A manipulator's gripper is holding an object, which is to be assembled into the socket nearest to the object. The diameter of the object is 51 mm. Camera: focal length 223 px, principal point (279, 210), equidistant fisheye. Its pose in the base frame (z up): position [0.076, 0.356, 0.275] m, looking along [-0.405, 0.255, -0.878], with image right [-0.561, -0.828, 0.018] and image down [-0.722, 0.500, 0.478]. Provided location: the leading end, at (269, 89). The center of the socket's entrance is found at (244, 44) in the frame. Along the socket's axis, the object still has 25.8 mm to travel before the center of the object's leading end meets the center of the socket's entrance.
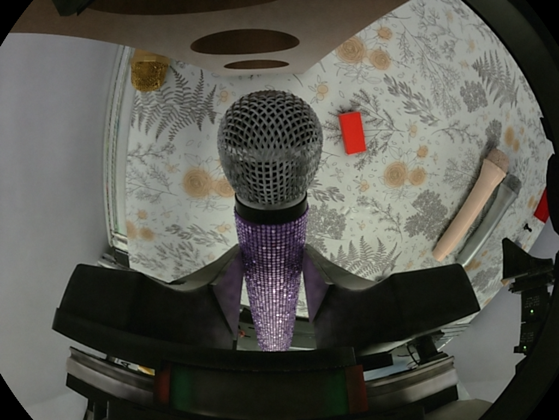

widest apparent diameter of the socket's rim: 109 px
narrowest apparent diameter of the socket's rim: 25 px
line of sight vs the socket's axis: 75.9 degrees
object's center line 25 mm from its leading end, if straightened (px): (270, 141)
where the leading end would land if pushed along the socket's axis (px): (269, 36)

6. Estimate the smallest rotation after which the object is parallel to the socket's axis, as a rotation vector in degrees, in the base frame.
[2, 4, 1]

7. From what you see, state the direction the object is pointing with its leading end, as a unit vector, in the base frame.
[0.82, -0.56, 0.08]

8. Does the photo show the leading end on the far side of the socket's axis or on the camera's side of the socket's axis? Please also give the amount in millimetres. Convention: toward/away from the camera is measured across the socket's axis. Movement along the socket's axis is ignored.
Can't tell exactly from this view: probably between 17.0 mm to the camera's side and 7.0 mm to the camera's side. A closer look or another angle would help.

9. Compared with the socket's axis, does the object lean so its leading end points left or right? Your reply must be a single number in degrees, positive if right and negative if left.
0.4

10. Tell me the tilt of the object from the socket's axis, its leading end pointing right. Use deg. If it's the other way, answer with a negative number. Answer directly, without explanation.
0.4

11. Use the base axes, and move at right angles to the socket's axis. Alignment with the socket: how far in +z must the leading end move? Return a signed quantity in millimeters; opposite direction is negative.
-13.2

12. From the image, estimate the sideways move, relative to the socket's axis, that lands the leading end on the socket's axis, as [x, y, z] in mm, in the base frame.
[6.9, 10.4, -13.2]

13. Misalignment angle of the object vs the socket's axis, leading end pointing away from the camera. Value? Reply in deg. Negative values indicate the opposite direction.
-4.4

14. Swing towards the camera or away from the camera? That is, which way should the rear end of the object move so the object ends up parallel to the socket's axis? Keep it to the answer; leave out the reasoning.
towards
